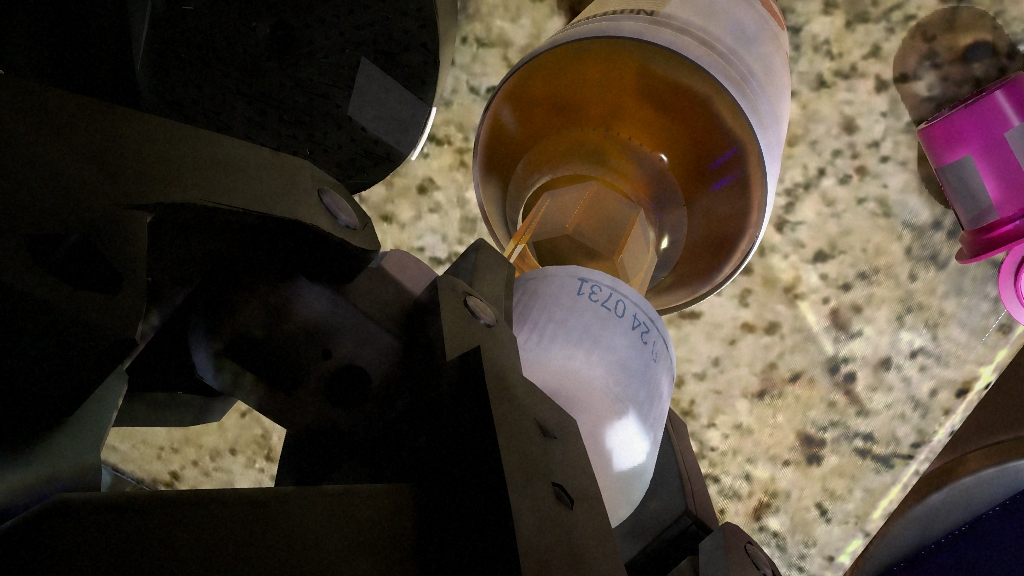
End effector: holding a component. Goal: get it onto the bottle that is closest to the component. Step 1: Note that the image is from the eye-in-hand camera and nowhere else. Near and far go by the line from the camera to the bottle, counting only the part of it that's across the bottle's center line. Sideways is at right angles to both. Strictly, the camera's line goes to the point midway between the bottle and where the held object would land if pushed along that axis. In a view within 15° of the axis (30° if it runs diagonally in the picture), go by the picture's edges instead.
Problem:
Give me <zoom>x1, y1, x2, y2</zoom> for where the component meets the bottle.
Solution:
<zoom>380, 116, 840, 576</zoom>
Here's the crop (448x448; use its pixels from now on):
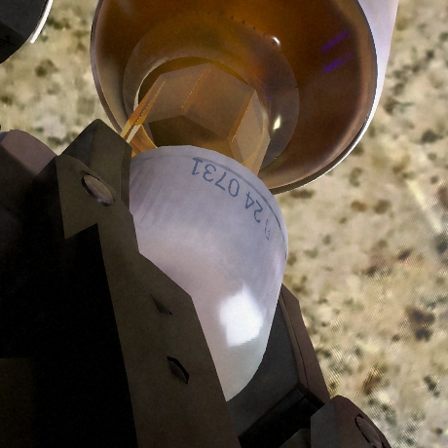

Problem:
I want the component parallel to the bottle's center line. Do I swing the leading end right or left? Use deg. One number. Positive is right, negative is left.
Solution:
1

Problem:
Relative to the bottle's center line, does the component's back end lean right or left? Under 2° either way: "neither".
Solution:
neither

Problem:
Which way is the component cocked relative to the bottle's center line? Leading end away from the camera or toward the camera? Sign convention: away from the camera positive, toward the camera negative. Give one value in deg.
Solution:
-1

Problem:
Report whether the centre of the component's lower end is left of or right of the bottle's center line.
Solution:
right

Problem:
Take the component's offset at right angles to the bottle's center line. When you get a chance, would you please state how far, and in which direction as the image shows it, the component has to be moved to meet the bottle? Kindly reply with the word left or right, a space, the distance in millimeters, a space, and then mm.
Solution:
left 5.9 mm

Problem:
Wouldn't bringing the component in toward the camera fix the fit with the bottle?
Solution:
No
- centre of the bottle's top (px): (177, 176)
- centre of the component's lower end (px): (187, 236)
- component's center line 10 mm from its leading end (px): (172, 271)
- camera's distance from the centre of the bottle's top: 16.8 cm
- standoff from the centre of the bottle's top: 20.4 mm
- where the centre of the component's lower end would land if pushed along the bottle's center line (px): (214, 180)
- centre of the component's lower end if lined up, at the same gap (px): (146, 232)
